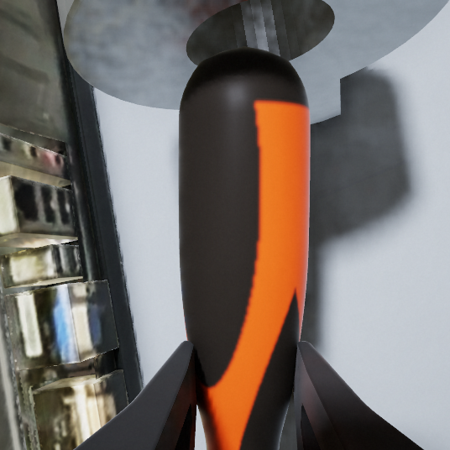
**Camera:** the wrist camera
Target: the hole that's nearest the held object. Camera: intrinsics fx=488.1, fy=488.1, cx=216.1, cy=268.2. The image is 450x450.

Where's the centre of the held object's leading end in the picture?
[244, 46]
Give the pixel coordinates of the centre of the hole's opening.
[259, 39]
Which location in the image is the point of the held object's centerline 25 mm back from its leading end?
[243, 162]
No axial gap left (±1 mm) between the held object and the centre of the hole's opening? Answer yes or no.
yes
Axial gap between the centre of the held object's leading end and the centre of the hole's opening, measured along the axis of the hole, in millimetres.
1.0 mm
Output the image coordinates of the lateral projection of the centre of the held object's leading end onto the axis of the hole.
[260, 43]
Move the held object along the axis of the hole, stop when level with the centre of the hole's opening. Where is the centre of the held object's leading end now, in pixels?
[243, 42]
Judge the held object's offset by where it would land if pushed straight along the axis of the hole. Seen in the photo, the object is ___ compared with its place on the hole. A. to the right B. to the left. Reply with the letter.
B
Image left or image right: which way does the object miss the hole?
Image left
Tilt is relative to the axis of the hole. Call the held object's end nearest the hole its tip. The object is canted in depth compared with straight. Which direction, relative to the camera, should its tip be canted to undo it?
Away from the camera
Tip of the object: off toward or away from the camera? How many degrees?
Toward, 10°
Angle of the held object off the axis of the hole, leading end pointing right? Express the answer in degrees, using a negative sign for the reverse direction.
10
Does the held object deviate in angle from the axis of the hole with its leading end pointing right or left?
right
